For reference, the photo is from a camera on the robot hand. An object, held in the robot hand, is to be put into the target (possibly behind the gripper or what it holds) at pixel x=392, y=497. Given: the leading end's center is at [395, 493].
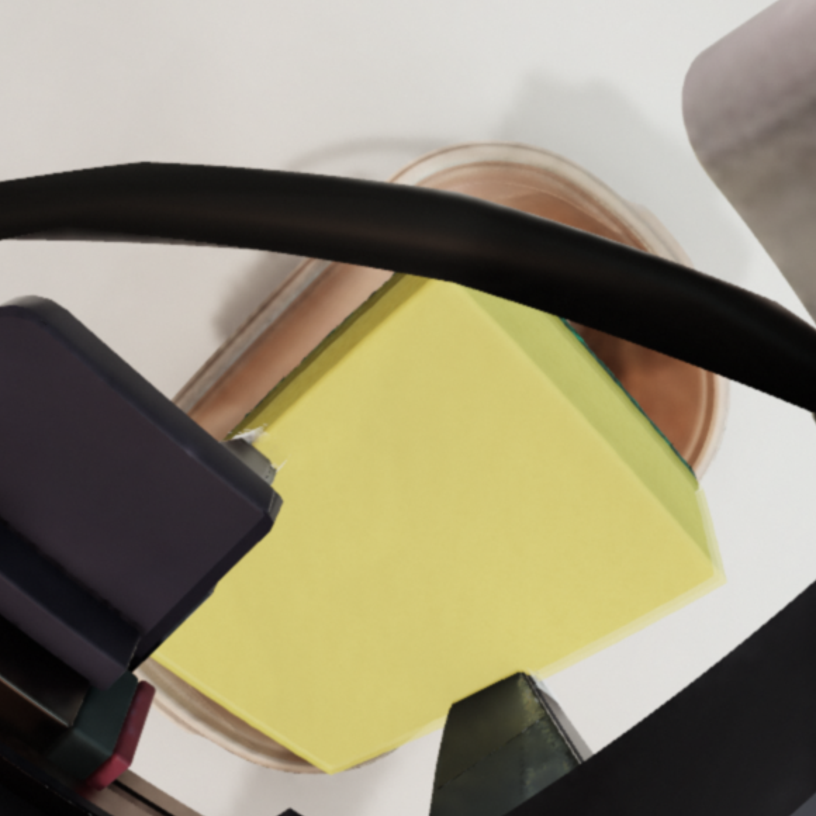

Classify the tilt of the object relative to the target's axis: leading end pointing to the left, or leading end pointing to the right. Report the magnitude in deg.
right, 11°
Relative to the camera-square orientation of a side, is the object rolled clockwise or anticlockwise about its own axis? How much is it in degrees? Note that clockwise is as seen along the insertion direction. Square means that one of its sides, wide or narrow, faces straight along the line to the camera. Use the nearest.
clockwise, 32°
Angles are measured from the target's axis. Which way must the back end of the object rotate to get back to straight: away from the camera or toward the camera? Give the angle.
Toward the camera, 19°
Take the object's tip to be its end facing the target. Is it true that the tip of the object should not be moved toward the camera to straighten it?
Yes
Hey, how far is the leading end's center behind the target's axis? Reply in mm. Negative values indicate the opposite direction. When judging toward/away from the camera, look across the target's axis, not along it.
-10.6
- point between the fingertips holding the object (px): [368, 562]
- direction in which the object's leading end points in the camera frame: [0.14, -0.59, 0.79]
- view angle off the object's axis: 38°
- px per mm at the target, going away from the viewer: 3.8
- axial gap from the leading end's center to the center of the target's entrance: 29.2 mm
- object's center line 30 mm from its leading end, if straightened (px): [398, 546]
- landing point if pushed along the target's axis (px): [393, 457]
